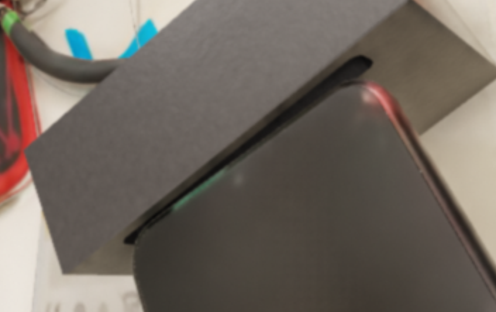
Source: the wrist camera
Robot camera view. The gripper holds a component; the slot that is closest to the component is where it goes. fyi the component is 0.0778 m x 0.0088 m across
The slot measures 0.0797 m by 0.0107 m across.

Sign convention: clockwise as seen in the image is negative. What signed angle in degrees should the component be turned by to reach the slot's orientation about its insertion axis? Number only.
2

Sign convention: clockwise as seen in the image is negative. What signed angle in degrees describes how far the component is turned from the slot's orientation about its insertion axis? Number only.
-2

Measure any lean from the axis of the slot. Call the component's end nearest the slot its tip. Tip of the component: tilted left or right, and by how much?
Right by 3°

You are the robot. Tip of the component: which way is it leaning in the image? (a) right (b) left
a

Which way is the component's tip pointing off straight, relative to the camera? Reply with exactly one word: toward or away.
away

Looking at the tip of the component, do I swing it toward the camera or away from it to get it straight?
Toward

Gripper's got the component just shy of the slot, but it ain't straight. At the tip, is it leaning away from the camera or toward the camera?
Away

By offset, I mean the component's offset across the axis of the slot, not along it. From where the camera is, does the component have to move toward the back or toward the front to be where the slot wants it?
back
